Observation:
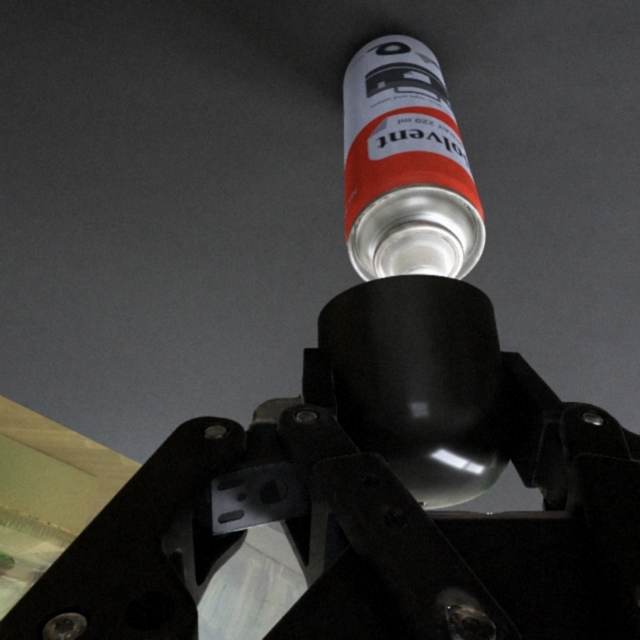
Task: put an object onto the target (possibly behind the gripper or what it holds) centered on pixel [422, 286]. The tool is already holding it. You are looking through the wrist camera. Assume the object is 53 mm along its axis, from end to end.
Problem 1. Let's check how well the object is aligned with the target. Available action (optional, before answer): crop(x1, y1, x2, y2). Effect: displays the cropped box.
crop(180, 130, 560, 510)
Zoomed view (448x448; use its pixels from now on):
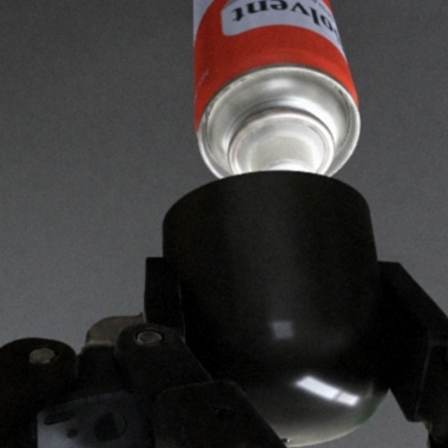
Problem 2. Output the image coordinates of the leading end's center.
(264, 226)
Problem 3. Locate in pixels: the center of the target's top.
(285, 184)
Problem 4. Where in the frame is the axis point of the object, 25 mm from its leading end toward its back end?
(272, 318)
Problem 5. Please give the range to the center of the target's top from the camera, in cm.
20.3 cm
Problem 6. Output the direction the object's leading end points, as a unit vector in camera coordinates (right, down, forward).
[-0.01, -0.87, 0.49]
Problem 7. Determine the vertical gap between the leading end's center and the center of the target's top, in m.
0.0262
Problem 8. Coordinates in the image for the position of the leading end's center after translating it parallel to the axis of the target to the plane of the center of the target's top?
(256, 160)
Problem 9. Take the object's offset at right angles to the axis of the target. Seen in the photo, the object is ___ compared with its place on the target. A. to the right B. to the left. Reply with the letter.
B
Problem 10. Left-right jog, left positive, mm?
-7.0 mm
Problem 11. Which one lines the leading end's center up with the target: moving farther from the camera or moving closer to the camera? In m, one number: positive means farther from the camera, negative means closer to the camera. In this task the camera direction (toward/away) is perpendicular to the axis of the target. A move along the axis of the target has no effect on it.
0.0109
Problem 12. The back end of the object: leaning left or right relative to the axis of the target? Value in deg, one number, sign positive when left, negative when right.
1
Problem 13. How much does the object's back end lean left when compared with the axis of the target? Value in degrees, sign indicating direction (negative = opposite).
1
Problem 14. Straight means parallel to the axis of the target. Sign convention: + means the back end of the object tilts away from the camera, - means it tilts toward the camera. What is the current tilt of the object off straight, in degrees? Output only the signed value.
+15
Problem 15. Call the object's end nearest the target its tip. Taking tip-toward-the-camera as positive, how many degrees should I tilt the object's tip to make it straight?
-15 degrees
